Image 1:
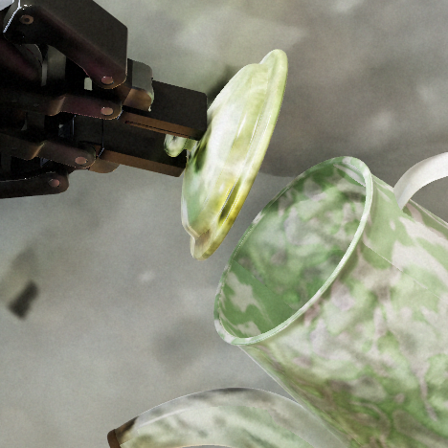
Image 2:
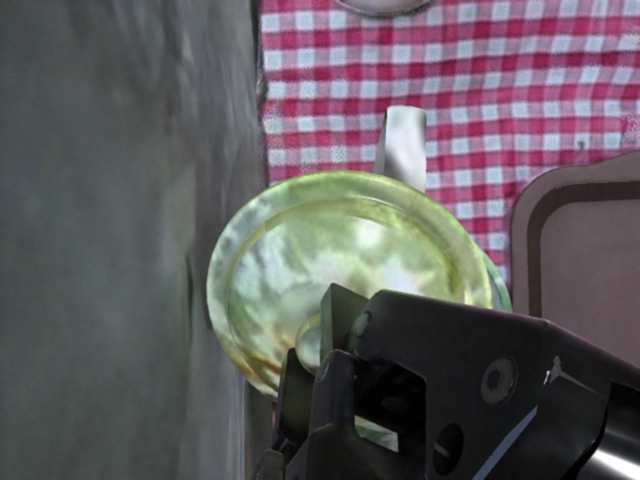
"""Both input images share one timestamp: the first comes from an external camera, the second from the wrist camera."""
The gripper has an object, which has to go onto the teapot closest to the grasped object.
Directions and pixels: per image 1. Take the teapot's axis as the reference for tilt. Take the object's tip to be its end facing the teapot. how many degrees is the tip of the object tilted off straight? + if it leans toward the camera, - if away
+13°

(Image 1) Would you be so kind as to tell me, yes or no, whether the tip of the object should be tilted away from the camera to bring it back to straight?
Yes

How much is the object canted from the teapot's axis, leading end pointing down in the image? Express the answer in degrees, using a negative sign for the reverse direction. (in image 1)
-16

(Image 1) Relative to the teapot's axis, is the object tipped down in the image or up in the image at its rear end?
Down

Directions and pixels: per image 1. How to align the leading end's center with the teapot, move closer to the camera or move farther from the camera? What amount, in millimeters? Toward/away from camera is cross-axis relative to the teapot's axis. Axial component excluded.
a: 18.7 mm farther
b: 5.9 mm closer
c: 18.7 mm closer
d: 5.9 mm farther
c

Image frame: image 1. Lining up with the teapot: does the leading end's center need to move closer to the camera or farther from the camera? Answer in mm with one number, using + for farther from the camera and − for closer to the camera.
-18.7

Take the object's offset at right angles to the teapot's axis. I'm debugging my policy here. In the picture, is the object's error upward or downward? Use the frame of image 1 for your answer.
Upward
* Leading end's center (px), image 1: (242, 156)
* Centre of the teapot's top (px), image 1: (290, 248)
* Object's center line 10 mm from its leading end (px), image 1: (221, 147)
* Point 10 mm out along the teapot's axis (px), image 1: (273, 235)
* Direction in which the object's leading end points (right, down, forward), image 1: [0.92, 0.37, 0.12]
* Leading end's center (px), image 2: (344, 304)
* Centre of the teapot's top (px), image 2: (395, 326)
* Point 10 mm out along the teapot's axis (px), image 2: (398, 331)
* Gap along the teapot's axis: 35.5 mm
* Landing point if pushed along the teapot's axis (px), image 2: (342, 293)
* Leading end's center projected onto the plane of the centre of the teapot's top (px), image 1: (302, 203)
